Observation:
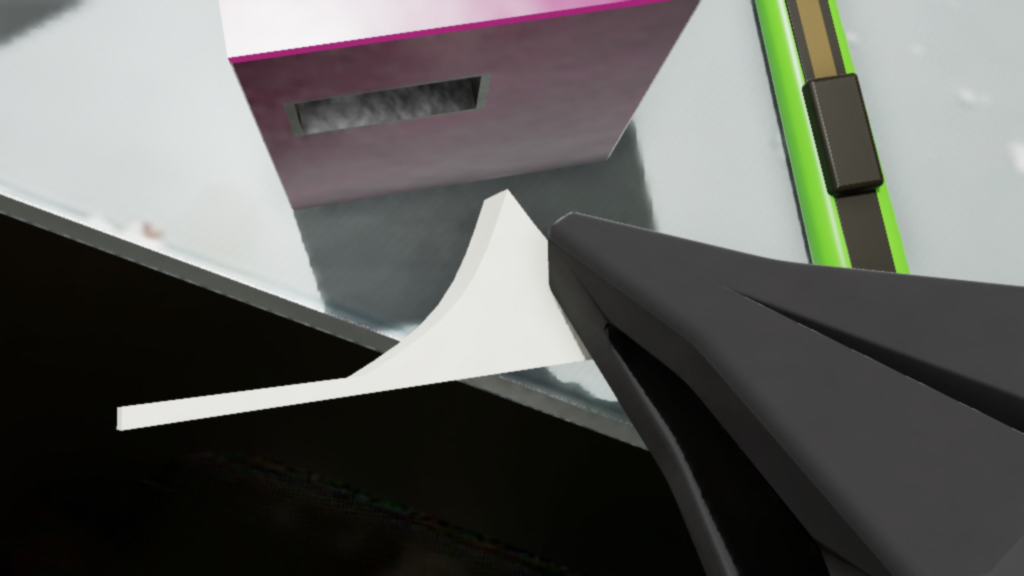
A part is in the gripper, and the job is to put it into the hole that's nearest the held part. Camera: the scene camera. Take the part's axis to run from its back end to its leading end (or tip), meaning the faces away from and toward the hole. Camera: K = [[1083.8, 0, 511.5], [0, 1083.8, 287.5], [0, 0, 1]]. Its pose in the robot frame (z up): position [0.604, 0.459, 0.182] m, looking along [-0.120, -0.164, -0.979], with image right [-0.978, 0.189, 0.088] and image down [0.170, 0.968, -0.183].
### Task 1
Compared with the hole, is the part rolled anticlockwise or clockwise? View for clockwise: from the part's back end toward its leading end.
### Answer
Clockwise

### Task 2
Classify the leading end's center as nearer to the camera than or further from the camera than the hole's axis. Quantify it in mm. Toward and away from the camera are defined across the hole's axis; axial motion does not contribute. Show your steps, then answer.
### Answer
Leading end at [496, 194], hole at [389, 106]
Gap along the axis ≈ 13.7 mm
Pushed straight in, it lands at [479, 107]
Its miss has a component of 16.7 px further from the camera
Scale that way ≈ 2.32 px/mm
Offset = 16.7 / 2.32 = 7.2 mm
Answer: Further, 7.2 mm

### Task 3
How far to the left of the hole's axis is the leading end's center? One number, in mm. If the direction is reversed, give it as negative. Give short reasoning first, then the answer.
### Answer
Leading end at [496, 194], hole at [389, 106]
Gap along the axis ≈ 13.7 mm
Pushed straight in, it lands at [479, 107]
Its miss has a component of 87.9 px to the right
Scale that way ≈ 6.84 px/mm
Offset = 87.9 / 6.84 = 12.9 mm
Answer: -12.9

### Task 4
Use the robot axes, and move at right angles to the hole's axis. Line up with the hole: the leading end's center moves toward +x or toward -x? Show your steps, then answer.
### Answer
Move to the right ≈ -12.9 mm, along [-1.00, 0.00, 0.08]
Move further from the camera ≈ -7.2 mm, along [-0.08, 0.00, -1.00]
x: -12.9 × -1.0 + -7.2 × -0.08 = 13.5 mm
Answer: +x

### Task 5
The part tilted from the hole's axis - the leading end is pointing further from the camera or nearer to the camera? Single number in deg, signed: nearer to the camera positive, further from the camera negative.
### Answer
6

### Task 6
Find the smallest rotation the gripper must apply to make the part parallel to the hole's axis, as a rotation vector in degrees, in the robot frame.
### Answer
[7, 0, 2]

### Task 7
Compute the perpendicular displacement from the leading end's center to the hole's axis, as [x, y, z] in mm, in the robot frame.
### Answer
[13.4, 0.0, 6.1]

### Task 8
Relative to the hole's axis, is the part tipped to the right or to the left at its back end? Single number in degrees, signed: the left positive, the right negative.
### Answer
3

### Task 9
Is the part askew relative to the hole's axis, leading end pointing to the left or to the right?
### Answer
Right

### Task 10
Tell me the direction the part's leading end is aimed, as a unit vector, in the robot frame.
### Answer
[-0.04, -0.99, 0.11]
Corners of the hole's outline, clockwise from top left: [293, 103], [481, 76], [475, 108], [303, 134]
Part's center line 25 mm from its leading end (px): [519, 362]
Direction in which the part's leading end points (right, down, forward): [-0.14, -0.99, 0.05]
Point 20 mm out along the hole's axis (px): [413, 240]
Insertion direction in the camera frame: [-0.19, -0.97, 0.16]
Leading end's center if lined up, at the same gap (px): [406, 198]
